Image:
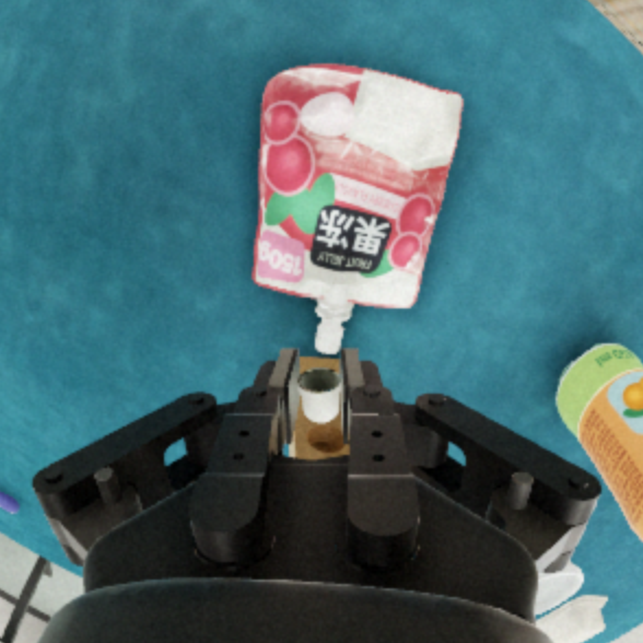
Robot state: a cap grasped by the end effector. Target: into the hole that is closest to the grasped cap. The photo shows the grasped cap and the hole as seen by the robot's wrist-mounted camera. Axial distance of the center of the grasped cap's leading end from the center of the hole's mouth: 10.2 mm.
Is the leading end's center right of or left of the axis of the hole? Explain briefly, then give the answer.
Leading end at (321, 413), hole at (326, 438)
Gap along the axis ≈ 10.2 mm
Pushed straight in, it lands at (318, 431)
Its miss has a component of 9.4 px left
Scale that way ≈ 2.39 px/mm
Offset = 9.4 / 2.39 = 3.9 mm
Answer: left
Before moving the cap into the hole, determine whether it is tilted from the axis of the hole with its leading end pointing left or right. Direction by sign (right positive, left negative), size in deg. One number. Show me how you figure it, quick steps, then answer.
Leading end at (321, 413)
10 mm back along its center line: (320, 393)
If it were straight, that would be at (324, 393)
The difference has a component of 4.1 px left
At about 2.55 px/mm, that's 4.1 / 2.55 = 1.6 mm
Its tail end leans asin(1.6 / 10) = 9° that way, so its leading end points right
Answer: 9
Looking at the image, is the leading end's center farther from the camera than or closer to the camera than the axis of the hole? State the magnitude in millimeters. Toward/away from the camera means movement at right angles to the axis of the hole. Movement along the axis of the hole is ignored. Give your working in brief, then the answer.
Leading end at (321, 413), hole at (326, 438)
Gap along the axis ≈ 10.2 mm
Pushed straight in, it lands at (318, 431)
Its miss has a component of 5.5 px farther from the camera
Scale that way ≈ 1.58 px/mm
Offset = 5.5 / 1.58 = 3.5 mm
Answer: 3.5 mm farther
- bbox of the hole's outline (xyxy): [306, 425, 346, 452]
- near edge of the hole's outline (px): (324, 452)
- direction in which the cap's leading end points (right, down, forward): [0.02, 0.87, 0.49]
